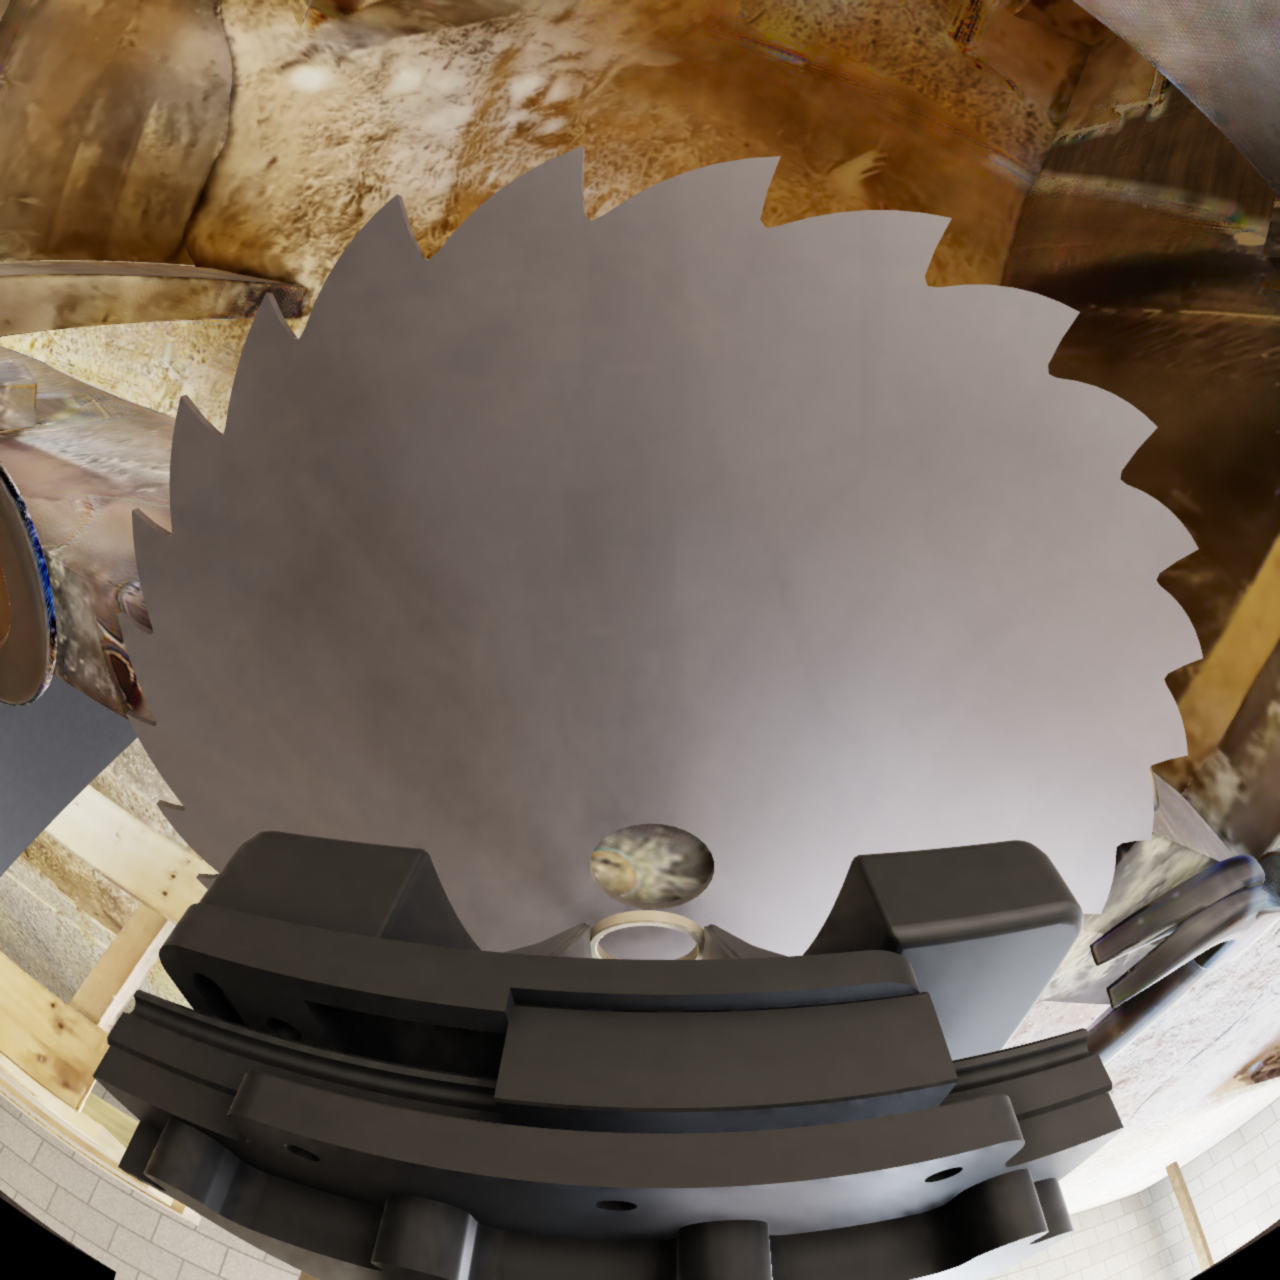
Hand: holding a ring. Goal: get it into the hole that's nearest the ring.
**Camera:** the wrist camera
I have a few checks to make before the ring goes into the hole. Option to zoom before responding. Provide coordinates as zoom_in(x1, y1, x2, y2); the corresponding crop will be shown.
zoom_in(540, 800, 800, 1060)
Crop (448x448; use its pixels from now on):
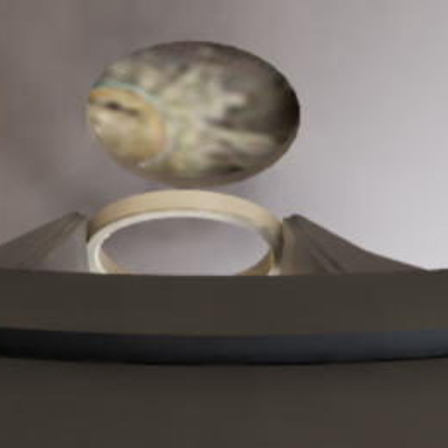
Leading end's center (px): (184, 242)
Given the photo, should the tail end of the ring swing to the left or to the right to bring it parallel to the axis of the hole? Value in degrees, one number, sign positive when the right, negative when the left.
-1
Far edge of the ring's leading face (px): (183, 287)
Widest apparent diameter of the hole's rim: 214 px
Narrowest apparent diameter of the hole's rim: 146 px
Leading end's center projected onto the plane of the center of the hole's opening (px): (186, 206)
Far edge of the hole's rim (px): (190, 188)
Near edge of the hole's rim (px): (196, 40)
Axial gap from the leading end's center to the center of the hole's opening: 7.1 mm
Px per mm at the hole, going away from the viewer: 4.8
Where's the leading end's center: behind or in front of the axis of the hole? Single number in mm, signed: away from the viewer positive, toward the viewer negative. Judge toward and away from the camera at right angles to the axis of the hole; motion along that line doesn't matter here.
19.8
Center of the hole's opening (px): (193, 119)
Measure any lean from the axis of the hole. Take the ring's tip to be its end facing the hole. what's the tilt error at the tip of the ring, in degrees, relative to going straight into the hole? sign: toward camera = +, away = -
+8°
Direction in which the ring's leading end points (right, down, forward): [0.02, -0.54, 0.84]
